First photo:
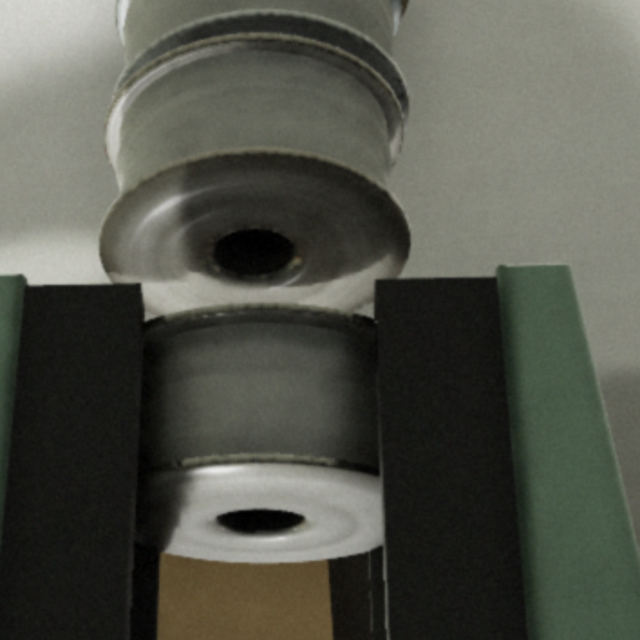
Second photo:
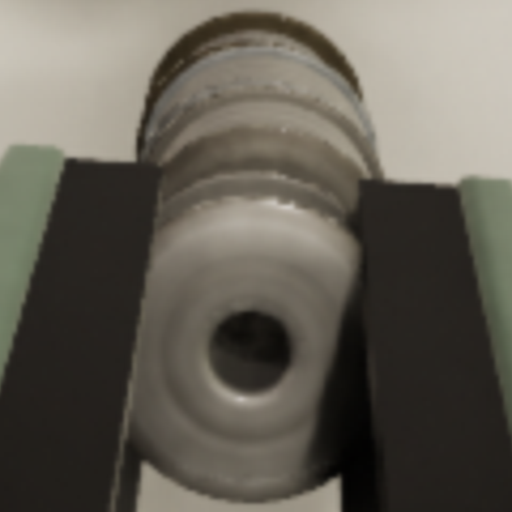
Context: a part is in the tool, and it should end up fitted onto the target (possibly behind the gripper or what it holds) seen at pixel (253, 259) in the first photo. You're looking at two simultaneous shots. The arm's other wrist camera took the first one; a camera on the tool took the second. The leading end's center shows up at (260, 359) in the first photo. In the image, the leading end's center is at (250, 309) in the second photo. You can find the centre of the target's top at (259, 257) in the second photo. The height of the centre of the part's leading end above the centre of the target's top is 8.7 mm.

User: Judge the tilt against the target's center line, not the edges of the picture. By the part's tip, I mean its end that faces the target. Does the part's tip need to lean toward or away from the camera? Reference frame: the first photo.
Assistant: It needs to lean away from the camera.
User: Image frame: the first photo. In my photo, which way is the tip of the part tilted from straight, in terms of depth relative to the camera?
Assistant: Toward the camera
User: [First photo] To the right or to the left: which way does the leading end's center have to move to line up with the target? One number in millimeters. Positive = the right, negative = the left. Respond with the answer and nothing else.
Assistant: -0.4
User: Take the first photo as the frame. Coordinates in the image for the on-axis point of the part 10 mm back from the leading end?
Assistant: (260, 499)
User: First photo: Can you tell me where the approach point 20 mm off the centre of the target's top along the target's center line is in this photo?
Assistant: (255, 509)
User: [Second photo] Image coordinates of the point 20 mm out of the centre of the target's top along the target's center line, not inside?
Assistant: (253, 370)
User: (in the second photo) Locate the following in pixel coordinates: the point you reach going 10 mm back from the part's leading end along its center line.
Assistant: (250, 346)
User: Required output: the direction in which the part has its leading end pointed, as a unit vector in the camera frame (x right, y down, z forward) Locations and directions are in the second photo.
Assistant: [0.01, -0.02, 1.00]
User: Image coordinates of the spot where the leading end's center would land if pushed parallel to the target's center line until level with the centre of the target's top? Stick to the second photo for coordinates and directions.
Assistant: (253, 263)
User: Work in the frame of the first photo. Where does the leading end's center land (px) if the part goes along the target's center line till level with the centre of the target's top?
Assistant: (259, 254)
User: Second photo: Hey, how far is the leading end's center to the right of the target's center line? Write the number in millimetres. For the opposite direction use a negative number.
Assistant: -0.4
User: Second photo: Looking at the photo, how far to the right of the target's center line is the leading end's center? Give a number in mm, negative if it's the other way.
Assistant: -0.4
